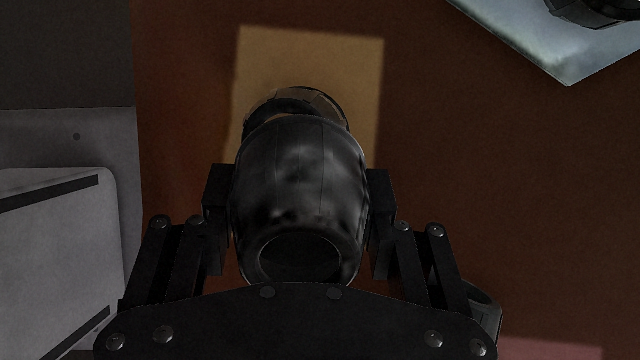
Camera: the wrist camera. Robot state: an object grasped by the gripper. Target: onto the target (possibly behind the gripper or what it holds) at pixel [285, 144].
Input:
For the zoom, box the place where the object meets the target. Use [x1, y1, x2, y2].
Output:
[150, 10, 440, 300]
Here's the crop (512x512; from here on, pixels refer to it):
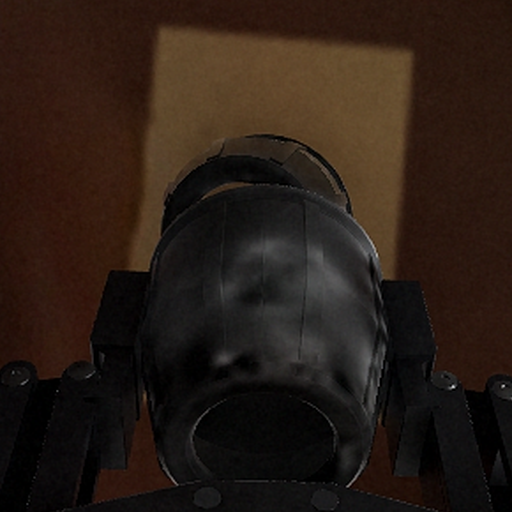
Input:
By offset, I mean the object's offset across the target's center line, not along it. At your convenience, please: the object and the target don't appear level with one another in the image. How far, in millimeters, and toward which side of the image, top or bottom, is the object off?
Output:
Toward the bottom, 9 mm
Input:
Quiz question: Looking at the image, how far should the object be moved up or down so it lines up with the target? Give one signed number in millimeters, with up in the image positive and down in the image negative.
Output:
+9 mm
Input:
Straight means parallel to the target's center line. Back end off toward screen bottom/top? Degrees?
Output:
Toward screen bottom, 27.4°
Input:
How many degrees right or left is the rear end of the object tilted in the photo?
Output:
5.7° right.
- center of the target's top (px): (238, 236)
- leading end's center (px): (265, 286)
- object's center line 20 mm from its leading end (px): (264, 348)
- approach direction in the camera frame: [0.08, -0.14, 0.99]
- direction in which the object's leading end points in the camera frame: [-0.02, -0.58, 0.81]
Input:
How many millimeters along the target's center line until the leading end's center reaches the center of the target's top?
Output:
Unclear from nearly end-on: probably 10 to 30 mm. A look from the side would settle it.
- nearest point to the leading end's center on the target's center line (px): (229, 241)
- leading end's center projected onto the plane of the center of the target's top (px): (272, 278)
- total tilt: 28.1°
